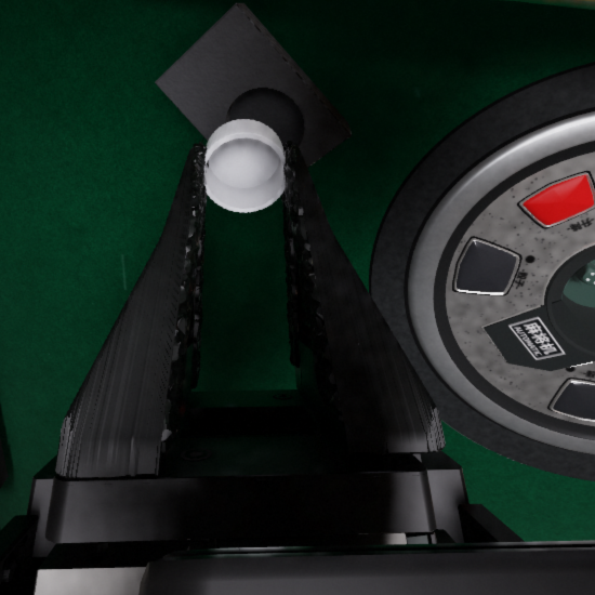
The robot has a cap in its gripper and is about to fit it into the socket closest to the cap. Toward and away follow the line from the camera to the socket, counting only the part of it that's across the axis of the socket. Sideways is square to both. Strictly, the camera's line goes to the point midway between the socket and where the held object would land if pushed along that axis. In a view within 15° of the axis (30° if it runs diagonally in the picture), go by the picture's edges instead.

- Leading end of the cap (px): (244, 154)
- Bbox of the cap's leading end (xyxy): [205, 117, 283, 189]
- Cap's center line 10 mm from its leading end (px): (244, 166)
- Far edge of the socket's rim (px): (249, 160)
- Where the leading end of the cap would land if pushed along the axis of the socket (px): (255, 130)
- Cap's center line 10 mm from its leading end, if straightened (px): (239, 165)
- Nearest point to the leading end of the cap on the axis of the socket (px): (254, 150)
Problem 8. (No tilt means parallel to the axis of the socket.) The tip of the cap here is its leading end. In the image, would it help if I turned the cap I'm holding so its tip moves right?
Yes
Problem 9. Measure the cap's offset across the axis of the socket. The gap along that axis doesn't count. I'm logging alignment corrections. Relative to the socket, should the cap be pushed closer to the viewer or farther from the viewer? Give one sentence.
It should be pushed closer to the viewer.
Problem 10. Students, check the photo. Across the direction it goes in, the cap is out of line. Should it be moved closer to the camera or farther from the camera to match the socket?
Closer
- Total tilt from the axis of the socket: 11°
